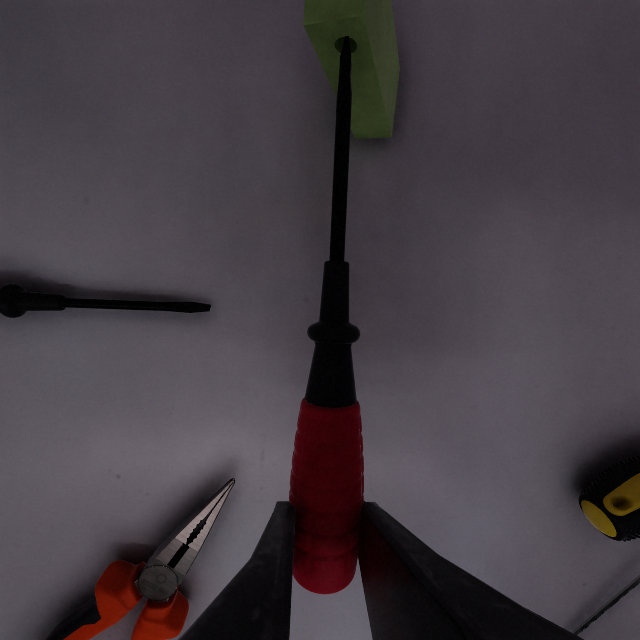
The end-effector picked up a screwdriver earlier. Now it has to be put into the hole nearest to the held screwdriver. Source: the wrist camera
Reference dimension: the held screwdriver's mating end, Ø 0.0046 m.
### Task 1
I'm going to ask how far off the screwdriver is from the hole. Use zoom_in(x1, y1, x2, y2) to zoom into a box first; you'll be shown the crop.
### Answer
zoom_in(270, 0, 420, 150)
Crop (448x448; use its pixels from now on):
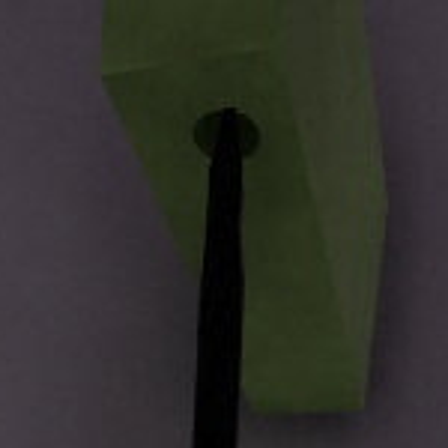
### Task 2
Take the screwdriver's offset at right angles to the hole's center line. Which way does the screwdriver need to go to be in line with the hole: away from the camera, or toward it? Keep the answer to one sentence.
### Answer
It needs to go away from the camera.
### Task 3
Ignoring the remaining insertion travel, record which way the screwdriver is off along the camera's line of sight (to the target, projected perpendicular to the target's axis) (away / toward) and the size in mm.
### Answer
Toward, 7 mm
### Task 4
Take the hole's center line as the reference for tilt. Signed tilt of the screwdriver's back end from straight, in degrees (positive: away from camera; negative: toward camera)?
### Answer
-2°
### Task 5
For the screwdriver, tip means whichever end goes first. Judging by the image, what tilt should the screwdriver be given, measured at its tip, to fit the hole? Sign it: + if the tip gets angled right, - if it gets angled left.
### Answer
4°
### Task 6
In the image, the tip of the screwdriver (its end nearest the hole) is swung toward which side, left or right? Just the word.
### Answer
left
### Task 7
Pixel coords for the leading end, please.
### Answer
(229, 111)
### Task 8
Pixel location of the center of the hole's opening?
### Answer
(226, 136)
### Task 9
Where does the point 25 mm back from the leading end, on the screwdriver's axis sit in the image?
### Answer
(218, 372)
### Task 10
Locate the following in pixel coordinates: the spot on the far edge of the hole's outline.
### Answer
(223, 161)
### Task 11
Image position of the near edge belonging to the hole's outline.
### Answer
(229, 110)
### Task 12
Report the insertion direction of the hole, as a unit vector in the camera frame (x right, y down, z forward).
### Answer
[0.10, -0.99, -0.08]
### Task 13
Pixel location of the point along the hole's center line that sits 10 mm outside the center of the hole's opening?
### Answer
(216, 236)
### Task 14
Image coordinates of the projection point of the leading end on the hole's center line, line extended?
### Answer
(223, 162)
